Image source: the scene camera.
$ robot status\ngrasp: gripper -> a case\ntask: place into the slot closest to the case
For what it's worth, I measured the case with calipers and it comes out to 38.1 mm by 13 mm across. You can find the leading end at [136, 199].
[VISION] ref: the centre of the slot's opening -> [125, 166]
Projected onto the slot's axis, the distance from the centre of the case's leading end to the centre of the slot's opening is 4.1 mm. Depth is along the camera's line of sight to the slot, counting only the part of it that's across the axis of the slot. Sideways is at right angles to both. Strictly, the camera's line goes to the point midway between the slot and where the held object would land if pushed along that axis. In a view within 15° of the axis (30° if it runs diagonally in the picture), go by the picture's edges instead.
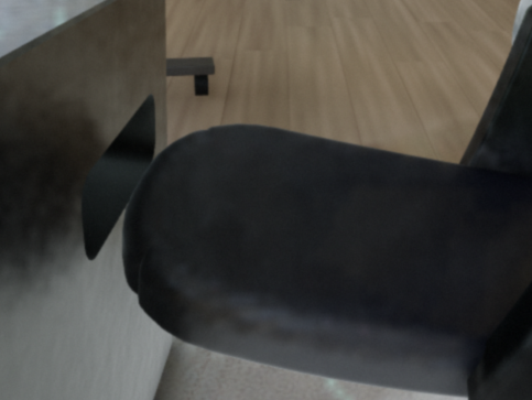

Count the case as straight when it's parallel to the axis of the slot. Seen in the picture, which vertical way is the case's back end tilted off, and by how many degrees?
Down, 10°

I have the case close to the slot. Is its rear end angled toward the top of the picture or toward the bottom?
Bottom

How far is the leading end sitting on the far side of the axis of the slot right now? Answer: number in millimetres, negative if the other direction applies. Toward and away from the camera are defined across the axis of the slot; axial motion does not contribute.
-6.6

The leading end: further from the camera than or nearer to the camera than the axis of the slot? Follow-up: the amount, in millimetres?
6.6 mm nearer
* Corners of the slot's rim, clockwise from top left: [154, 87], [156, 154], [87, 271], [79, 184]
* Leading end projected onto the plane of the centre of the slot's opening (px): [110, 196]

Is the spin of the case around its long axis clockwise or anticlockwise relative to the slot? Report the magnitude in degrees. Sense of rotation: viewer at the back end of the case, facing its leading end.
14° anticlockwise
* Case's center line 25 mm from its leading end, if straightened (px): [310, 213]
